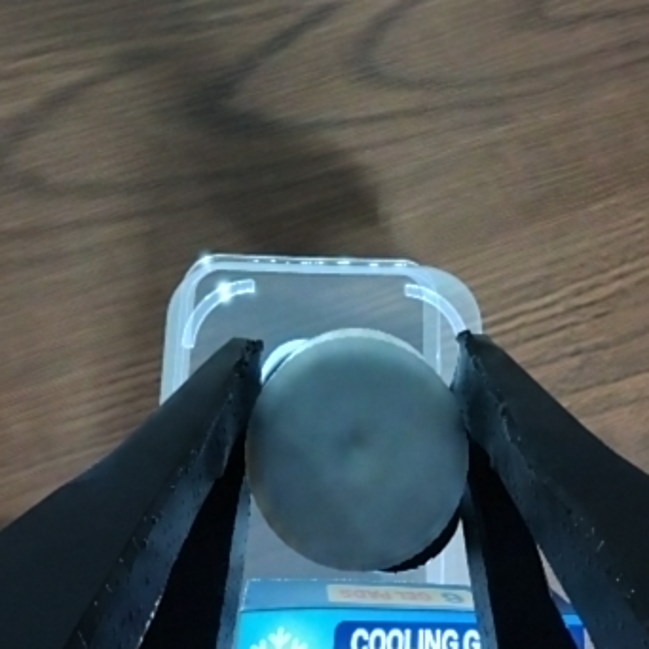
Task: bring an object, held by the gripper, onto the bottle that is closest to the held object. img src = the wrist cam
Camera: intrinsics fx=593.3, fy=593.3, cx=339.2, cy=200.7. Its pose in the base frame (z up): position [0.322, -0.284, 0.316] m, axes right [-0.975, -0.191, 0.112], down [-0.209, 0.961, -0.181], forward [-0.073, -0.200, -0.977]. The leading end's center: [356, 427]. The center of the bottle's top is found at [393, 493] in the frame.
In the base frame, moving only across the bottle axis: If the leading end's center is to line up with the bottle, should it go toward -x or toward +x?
-x

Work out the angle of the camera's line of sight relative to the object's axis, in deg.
12°

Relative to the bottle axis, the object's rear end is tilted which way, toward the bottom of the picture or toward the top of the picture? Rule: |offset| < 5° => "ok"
ok

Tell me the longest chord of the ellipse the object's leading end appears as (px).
203 px

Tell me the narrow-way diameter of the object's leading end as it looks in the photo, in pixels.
193 px

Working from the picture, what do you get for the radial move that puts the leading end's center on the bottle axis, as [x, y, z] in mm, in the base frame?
[-9.3, 10.3, 0.0]

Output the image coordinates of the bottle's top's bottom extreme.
[395, 577]

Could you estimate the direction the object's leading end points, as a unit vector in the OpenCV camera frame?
[0.03, 0.15, 0.99]

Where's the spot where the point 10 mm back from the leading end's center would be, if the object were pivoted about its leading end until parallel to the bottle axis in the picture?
[366, 440]

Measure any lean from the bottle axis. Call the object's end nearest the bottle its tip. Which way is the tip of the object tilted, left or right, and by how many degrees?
Right, 8 degrees

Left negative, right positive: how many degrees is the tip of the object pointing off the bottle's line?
8°

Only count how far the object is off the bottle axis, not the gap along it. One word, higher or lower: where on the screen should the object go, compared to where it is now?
lower

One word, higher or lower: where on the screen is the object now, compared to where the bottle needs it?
higher

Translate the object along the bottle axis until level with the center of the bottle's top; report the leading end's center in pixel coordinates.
[350, 419]

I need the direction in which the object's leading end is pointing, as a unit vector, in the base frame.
[-0.13, -0.05, -0.99]

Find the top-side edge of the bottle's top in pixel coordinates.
[392, 414]

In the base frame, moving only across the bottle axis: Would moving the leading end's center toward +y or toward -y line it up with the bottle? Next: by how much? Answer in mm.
+y, 10 mm
